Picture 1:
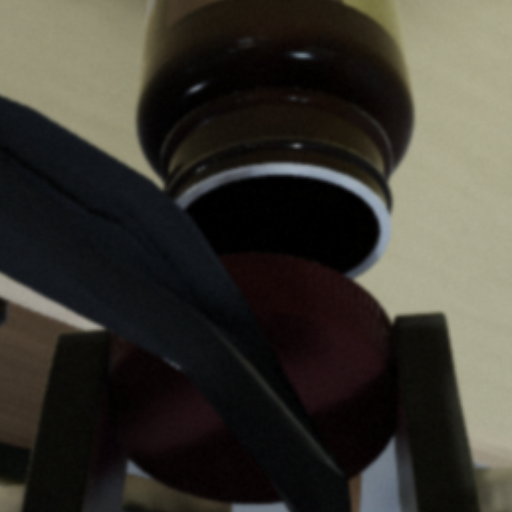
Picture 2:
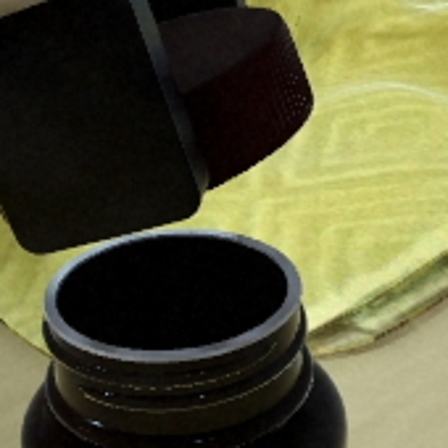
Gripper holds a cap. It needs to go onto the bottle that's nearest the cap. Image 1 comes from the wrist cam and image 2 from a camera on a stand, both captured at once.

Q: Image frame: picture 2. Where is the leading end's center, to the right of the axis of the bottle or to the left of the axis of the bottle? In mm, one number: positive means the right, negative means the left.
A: -1
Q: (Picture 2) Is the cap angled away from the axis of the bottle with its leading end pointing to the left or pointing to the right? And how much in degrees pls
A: right, 16 deg
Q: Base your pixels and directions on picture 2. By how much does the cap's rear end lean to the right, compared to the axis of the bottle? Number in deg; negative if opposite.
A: -16
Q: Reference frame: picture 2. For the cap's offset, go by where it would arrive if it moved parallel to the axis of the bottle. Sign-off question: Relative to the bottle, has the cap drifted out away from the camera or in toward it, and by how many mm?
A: In toward the camera, 4 mm
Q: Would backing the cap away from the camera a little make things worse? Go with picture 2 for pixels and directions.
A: No
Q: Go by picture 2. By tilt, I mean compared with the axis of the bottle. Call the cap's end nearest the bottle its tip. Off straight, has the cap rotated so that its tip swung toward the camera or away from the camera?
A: Toward the camera
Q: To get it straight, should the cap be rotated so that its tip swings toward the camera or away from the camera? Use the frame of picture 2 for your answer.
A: Away from the camera
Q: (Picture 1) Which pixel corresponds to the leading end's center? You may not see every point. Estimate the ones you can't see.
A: (253, 363)
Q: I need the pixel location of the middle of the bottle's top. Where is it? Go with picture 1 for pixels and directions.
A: (277, 238)
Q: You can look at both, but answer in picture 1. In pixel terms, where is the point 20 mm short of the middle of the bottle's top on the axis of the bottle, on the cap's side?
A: (279, 352)
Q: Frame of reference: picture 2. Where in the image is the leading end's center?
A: (155, 151)
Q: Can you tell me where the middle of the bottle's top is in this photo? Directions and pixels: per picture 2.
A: (171, 287)
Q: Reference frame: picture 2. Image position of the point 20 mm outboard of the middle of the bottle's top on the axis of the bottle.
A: (160, 150)
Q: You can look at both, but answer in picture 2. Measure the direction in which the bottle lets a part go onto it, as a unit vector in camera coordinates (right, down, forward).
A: [0.08, 0.87, 0.49]
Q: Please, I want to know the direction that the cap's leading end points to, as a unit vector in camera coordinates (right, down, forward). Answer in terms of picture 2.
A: [0.35, 0.85, 0.40]
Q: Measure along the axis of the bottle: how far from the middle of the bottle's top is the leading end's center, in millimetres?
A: 21 mm
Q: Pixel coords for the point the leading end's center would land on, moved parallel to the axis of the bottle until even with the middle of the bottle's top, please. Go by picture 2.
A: (167, 300)
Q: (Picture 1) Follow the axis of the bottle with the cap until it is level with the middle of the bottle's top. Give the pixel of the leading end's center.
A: (253, 240)
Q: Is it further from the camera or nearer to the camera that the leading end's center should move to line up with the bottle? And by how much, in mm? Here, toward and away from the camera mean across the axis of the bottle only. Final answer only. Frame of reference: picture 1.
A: 0 mm
